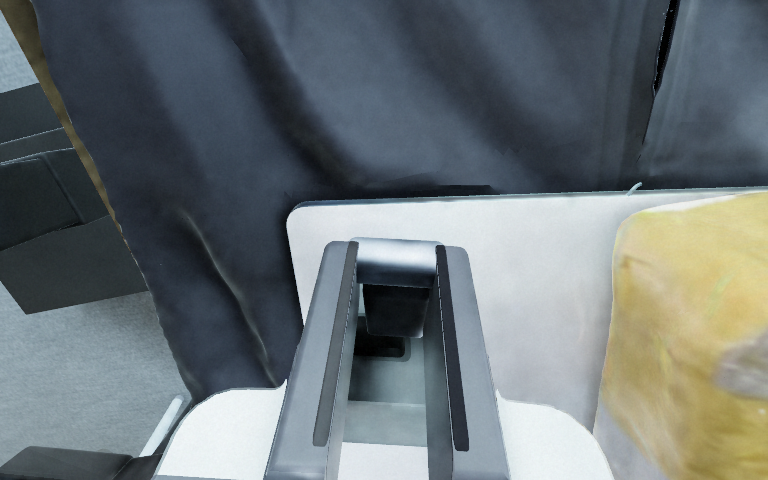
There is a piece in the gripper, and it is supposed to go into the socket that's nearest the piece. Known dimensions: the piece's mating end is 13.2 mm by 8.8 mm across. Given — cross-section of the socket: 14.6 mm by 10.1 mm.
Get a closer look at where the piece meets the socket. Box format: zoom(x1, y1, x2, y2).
zoom(290, 220, 460, 390)
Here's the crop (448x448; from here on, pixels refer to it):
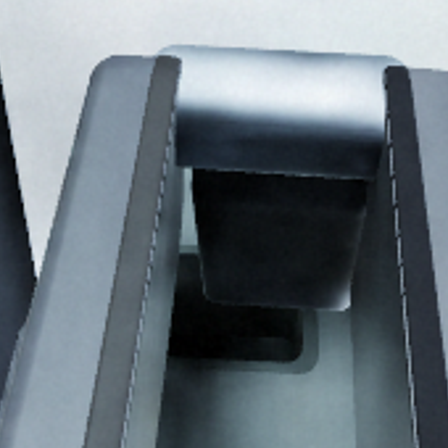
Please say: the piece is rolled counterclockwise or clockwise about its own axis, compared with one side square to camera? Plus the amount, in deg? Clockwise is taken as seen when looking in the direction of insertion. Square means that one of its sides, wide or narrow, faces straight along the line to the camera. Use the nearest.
1 degree clockwise
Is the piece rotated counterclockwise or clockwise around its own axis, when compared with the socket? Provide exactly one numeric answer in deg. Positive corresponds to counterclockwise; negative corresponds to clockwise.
-1
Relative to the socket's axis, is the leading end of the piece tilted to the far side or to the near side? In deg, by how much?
2 degrees to the far side
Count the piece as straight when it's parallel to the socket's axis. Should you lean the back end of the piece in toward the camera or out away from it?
away
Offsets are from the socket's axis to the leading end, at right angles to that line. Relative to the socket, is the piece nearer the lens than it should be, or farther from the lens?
Farther
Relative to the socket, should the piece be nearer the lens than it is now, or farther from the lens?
Nearer
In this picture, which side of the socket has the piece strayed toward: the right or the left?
It has strayed toward the right.
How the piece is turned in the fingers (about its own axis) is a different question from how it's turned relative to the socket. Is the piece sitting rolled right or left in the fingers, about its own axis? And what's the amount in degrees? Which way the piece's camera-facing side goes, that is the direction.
1 degree left
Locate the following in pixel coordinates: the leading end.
(278, 270)
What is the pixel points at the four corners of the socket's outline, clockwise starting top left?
(144, 252), (303, 258), (302, 363), (128, 355)
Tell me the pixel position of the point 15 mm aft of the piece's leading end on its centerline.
(281, 168)
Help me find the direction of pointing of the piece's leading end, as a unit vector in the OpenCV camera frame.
[0.01, 0.70, 0.71]
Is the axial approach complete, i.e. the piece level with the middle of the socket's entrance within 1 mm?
yes
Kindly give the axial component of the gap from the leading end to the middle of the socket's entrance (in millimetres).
0
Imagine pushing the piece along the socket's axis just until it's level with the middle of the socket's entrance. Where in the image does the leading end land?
(277, 271)
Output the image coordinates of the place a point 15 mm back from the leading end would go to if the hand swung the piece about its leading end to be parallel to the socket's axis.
(280, 164)
